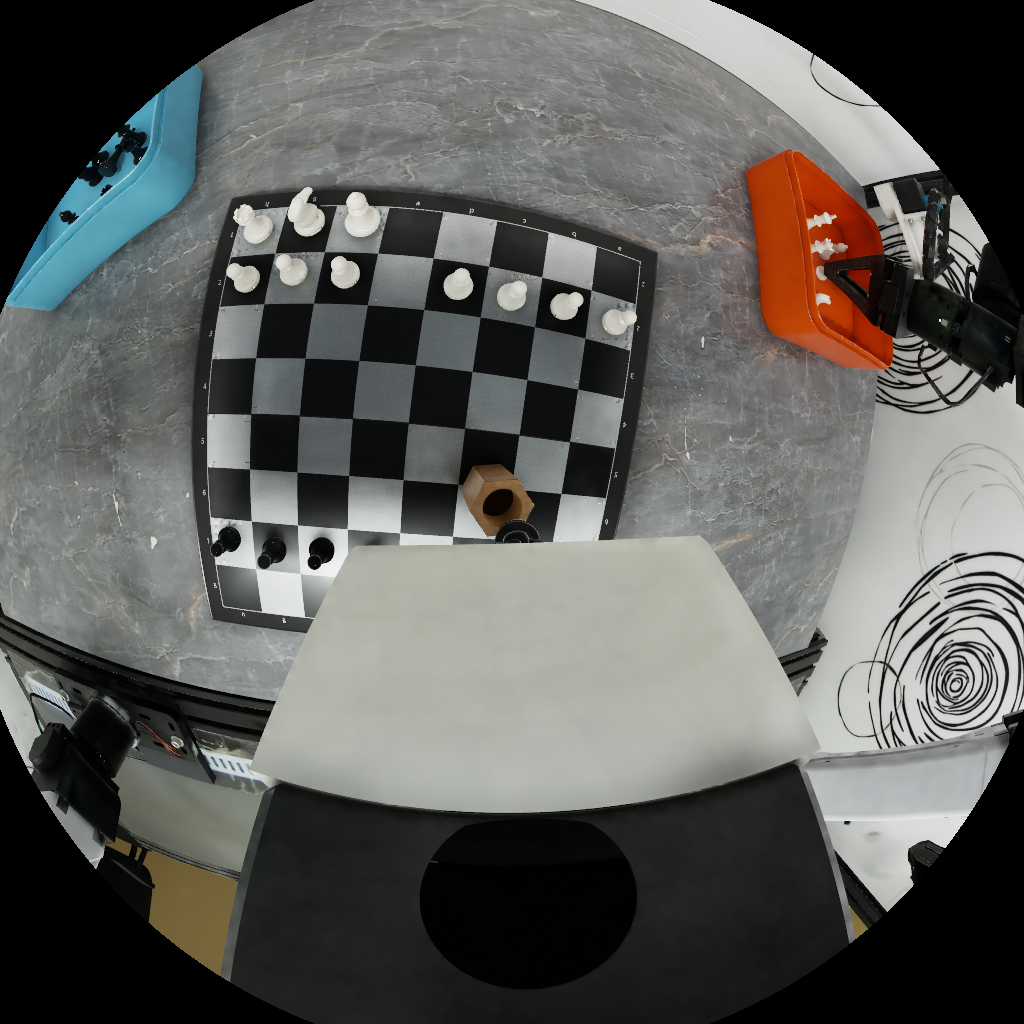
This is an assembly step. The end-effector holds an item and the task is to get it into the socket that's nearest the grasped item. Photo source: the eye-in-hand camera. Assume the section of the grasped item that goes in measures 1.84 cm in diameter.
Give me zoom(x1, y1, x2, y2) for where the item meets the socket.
zoom(440, 470, 560, 590)
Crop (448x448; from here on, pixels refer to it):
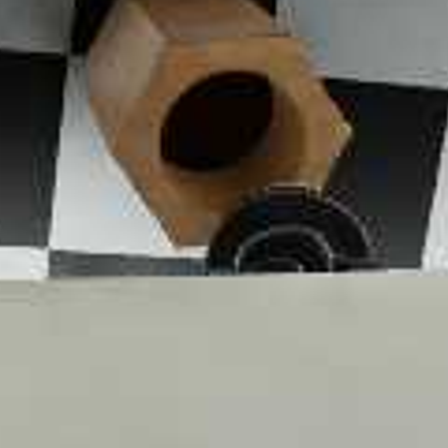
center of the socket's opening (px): (233, 143)
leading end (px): (288, 253)
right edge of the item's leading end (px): (367, 254)
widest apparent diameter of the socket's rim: 151 px
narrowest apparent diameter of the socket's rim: 141 px
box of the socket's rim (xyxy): [159, 70, 306, 214]
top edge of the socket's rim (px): (233, 70)
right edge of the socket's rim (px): (306, 138)
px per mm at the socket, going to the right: 7.8
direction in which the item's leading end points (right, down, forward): [-0.01, -0.37, 0.93]
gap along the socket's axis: 25.6 mm
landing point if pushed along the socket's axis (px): (240, 184)
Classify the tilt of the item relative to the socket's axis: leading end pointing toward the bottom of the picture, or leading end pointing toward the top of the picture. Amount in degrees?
up, 5 degrees
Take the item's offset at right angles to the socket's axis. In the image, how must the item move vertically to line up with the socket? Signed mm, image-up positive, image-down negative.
+5.5 mm
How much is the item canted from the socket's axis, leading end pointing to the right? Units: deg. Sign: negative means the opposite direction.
12
